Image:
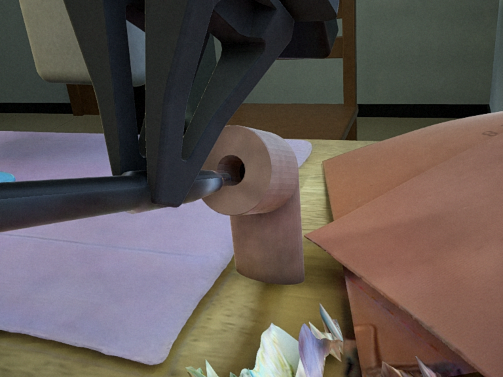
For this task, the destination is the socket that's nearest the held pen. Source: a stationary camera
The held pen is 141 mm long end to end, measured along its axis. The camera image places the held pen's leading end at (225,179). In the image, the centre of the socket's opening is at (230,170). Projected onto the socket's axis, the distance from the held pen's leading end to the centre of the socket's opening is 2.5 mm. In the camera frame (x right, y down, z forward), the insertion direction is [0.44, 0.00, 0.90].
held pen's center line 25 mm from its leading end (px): (195,182)
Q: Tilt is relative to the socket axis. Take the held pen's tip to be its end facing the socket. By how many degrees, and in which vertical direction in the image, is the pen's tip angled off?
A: 3.7° up
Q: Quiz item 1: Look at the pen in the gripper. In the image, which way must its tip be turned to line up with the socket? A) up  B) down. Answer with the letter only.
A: B
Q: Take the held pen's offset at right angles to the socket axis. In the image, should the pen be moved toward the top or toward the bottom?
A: Top
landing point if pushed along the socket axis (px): (228,179)
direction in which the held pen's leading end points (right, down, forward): [0.40, -0.07, 0.91]
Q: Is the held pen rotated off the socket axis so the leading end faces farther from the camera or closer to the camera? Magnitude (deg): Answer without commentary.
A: 2.6 deg farther
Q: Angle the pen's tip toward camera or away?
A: toward
